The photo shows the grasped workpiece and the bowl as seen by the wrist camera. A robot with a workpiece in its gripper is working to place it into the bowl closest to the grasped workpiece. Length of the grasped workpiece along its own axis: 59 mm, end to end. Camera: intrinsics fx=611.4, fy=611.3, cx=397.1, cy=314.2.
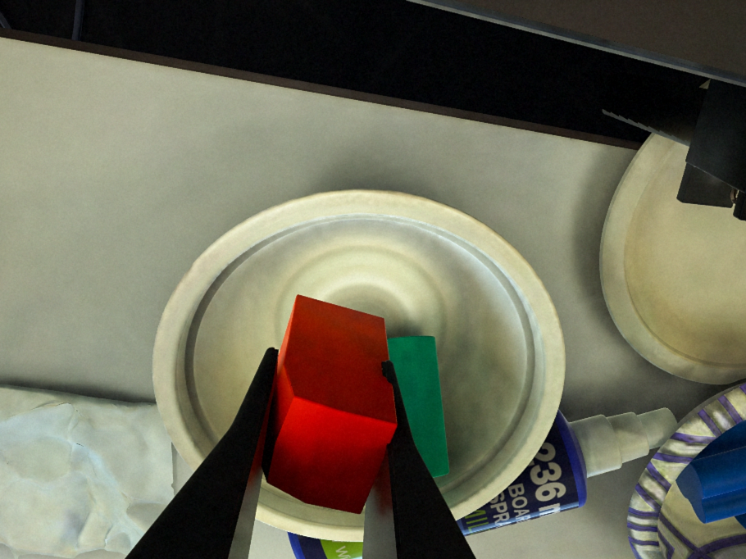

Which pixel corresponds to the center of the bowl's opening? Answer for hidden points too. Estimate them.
(362, 391)

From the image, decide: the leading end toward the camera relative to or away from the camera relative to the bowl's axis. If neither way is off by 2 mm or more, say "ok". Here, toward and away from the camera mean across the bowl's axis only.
toward

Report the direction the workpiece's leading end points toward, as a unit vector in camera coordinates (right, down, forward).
[-0.07, -0.43, 0.90]

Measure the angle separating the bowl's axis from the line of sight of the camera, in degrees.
33

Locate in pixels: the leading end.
(328, 344)

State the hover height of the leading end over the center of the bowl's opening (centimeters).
2.0

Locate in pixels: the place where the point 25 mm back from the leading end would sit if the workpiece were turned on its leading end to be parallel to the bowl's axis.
(325, 386)

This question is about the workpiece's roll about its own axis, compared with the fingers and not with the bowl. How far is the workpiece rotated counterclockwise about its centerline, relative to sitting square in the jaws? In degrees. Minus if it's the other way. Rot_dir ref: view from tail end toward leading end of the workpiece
-9

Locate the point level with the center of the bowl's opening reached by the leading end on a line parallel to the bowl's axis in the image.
(330, 317)

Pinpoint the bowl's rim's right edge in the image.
(541, 391)
